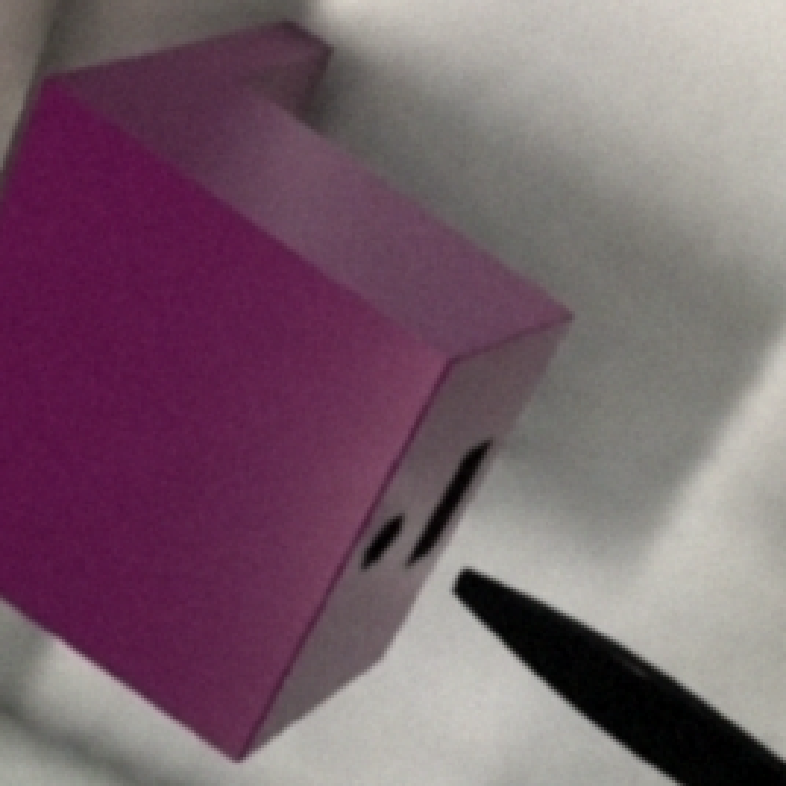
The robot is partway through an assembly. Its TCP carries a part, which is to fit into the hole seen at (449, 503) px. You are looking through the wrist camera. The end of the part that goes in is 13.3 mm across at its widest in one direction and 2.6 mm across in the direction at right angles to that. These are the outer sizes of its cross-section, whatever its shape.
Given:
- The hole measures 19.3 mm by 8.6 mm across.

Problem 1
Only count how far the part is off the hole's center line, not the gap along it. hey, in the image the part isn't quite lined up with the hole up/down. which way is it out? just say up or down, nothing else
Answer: down

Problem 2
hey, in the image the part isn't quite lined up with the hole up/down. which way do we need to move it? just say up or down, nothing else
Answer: up

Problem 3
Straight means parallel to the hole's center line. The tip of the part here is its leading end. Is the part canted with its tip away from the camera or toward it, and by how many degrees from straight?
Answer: Tip away from the camera, 3°

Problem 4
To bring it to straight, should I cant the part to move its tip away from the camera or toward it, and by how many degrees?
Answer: Tip toward the camera, 3°
